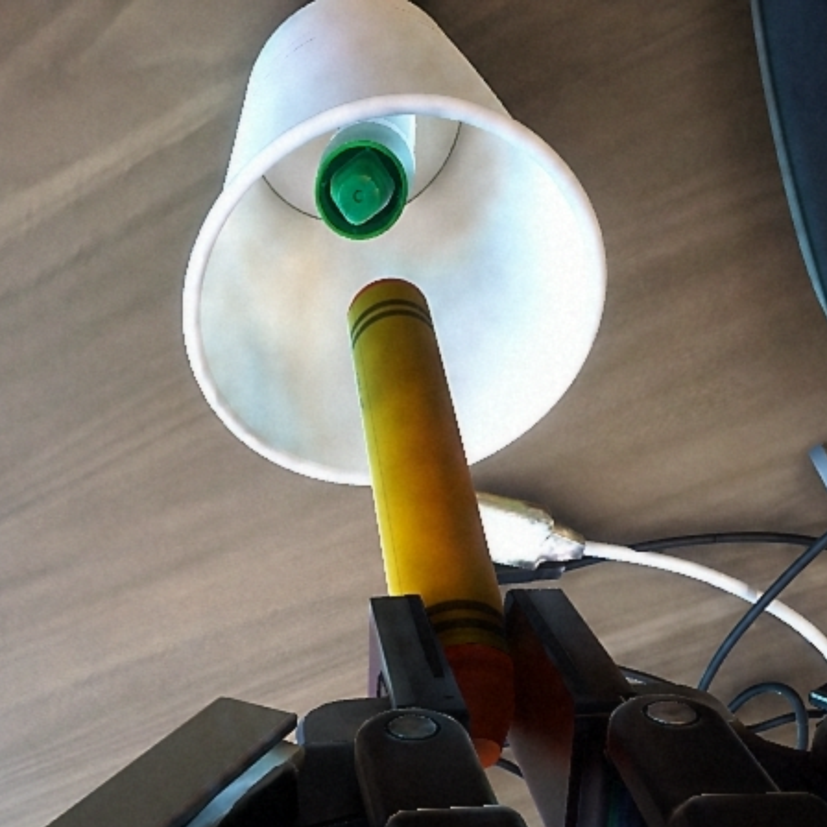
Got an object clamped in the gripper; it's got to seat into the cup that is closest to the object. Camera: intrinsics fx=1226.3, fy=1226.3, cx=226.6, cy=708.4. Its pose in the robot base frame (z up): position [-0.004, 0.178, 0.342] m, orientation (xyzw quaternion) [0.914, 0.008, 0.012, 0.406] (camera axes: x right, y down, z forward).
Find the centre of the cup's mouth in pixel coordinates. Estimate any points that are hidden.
(391, 317)

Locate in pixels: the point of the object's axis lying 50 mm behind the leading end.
(418, 467)

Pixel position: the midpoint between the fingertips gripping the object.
(459, 655)

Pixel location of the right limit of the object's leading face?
(427, 303)

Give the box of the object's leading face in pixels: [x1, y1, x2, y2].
[347, 276, 427, 350]

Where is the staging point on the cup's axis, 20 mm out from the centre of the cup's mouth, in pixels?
(401, 369)

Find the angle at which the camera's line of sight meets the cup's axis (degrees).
31°

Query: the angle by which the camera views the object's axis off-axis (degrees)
30°

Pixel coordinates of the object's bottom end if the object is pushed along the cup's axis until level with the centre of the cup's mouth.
(378, 267)

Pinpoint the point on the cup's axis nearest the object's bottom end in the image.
(400, 364)

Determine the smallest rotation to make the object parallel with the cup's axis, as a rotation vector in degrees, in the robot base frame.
[1, 0, 0]

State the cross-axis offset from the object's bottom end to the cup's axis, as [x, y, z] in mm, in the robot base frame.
[4.0, -11.0, 0.0]

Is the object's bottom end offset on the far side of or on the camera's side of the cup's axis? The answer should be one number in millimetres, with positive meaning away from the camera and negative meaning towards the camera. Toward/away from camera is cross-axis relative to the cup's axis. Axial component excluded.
-11.7

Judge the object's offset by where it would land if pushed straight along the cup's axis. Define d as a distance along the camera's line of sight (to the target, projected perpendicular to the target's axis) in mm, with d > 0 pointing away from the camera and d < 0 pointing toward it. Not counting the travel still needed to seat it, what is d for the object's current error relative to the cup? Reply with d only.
-11.7

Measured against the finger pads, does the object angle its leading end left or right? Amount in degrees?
0°

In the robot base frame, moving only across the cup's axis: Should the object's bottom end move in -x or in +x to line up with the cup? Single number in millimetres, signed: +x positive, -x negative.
4.0

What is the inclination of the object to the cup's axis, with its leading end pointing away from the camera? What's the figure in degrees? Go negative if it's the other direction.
1
